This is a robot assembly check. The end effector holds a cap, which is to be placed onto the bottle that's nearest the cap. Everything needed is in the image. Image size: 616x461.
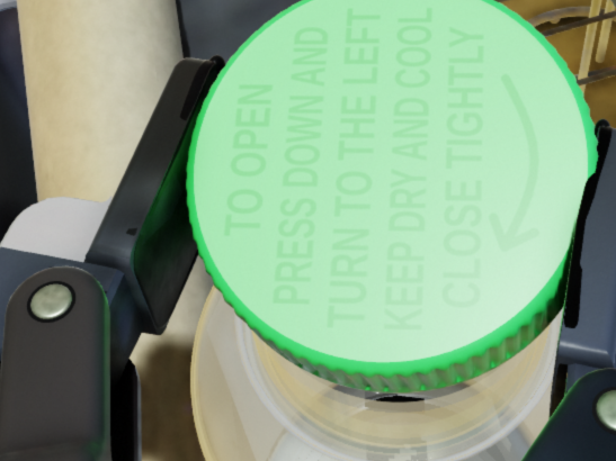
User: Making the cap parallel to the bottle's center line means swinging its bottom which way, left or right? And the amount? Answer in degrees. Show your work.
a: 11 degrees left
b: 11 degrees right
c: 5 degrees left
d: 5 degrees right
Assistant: Bottom at (400, 191)
10 mm back along its center line: (393, 173)
If it were straight, that would be at (399, 156)
The difference has a component of 6.5 px left
At about 6.93 px/mm, that's 6.5 / 6.93 = 0.9 mm
Its top leans asin(0.9 / 10) = 5° that way, so its bottom points right
Answer: c
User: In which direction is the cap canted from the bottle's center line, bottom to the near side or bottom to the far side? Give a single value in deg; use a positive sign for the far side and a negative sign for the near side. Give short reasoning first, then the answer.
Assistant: If it were straight, the cap would be seen about 31° from end-on
It's seen about 16° from end-on
Its top leans 31 - 16 = 15° to the near side, so its bottom points to the far side
Answer: +15
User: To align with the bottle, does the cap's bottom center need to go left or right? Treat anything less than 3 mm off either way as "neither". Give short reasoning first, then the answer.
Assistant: Bottom at (400, 191), bottle at (399, 254)
Gap along the axis ≈ 9.2 mm
Pushed straight on, it lands at (401, 221)
Its miss has a component of 2.2 px right
Scale that way ≈ 6.35 px/mm
Offset = 2.2 / 6.35 = 0.3 mm
Answer: neither
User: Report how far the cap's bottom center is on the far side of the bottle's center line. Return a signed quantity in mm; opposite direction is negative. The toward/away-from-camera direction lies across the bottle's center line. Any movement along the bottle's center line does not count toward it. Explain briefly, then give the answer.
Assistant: Bottom at (400, 191), bottle at (399, 254)
Gap along the axis ≈ 9.2 mm
Pushed straight on, it lands at (401, 221)
Its miss has a component of 32.3 px to the far side
Scale that way ≈ 5.61 px/mm
Offset = 32.3 / 5.61 = 5.8 mm
Answer: +5.8
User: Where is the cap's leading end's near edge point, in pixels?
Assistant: (412, 393)
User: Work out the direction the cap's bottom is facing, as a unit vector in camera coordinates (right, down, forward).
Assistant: [0.09, 0.36, 0.93]
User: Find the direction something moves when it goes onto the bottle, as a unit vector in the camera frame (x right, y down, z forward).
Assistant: [0.01, 0.60, 0.80]
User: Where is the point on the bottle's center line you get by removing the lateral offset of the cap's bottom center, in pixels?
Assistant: (398, 225)
